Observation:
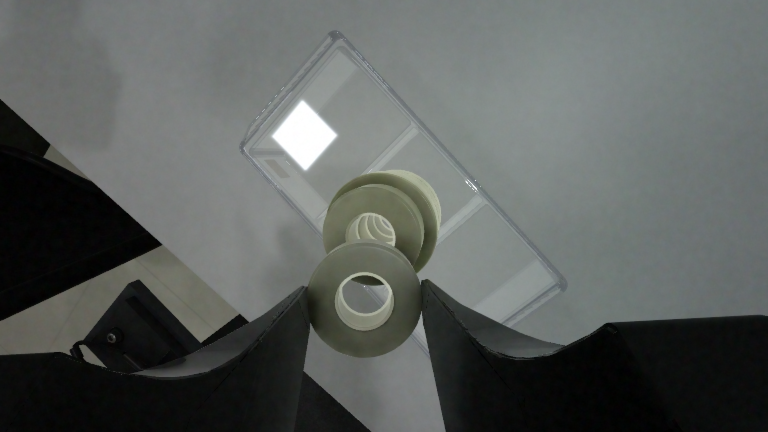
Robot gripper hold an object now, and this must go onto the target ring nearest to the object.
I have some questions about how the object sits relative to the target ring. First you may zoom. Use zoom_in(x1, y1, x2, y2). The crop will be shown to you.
zoom_in(250, 122, 560, 432)
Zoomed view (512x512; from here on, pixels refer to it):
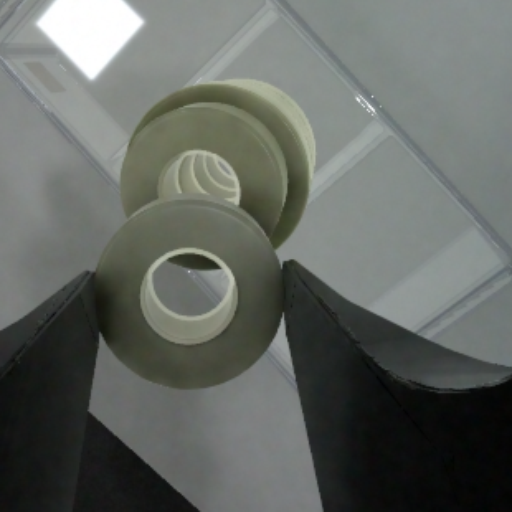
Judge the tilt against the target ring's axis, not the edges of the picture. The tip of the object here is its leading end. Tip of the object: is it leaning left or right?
Left.
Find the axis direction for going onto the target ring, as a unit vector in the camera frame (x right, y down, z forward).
[0.19, -0.17, 0.97]
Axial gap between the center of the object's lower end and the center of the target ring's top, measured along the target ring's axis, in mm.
8 mm
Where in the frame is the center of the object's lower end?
(191, 277)
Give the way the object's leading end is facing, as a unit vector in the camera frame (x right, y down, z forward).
[-0.02, -0.04, 1.00]
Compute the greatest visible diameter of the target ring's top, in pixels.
169 px
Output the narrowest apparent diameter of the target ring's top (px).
158 px
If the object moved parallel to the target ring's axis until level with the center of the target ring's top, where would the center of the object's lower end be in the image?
(197, 267)
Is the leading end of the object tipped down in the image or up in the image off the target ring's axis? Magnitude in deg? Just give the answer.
down, 8°
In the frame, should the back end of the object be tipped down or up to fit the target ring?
down
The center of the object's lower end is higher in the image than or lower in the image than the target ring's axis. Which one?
lower
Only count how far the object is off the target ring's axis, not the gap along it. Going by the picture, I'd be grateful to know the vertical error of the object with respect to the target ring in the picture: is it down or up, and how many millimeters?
Down, 22 mm
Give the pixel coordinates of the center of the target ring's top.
(198, 191)
